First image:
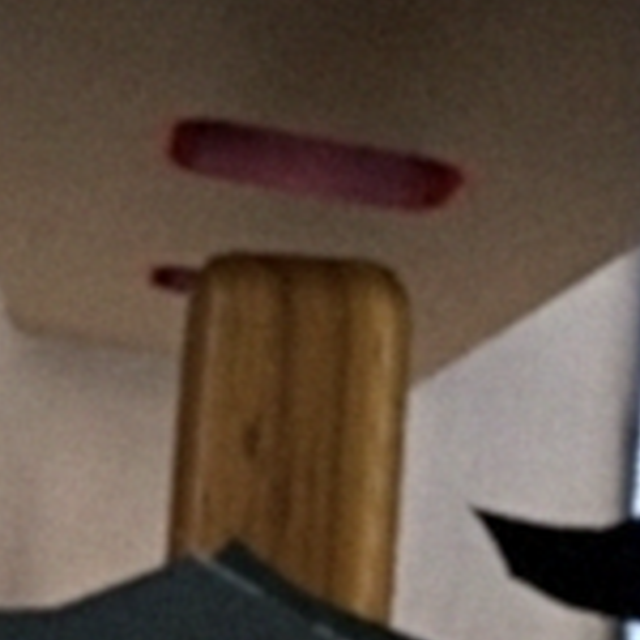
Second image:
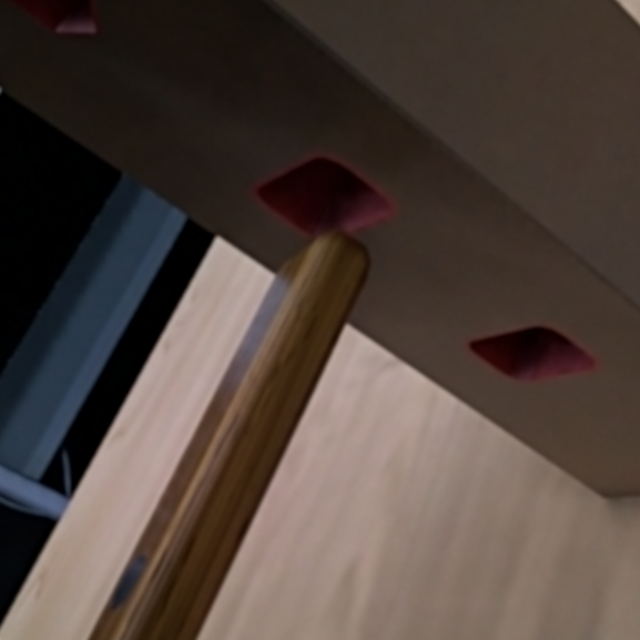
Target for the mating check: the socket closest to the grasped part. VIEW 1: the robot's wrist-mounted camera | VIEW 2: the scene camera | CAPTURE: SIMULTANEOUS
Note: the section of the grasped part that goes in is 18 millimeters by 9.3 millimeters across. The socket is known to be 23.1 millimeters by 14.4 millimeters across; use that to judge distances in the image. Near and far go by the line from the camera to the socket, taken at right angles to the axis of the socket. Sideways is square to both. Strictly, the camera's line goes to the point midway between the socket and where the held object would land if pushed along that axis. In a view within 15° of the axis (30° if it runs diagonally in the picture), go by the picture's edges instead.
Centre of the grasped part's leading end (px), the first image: (302, 258)
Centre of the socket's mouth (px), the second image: (322, 200)
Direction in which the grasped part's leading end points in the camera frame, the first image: [0.07, -0.95, 0.30]
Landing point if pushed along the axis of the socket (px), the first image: (312, 187)
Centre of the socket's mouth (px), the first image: (312, 168)
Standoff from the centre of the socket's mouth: 6.1 mm
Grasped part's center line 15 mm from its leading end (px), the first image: (289, 441)
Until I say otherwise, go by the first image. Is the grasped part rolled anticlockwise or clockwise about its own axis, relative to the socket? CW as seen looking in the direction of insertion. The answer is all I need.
Anticlockwise
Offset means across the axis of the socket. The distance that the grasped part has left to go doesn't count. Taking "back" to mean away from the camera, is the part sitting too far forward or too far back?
too far back
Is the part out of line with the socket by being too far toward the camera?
No
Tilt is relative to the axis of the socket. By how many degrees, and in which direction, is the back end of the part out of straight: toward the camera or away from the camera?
2°, toward the camera
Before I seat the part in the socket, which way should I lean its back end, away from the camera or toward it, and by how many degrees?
Away from the camera, by 2 degrees.
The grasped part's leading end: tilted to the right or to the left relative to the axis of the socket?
Left
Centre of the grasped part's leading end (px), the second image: (334, 249)
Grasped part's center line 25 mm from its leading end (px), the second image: (264, 387)
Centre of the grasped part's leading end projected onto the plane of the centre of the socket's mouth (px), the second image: (349, 217)
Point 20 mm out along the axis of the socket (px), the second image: (267, 310)
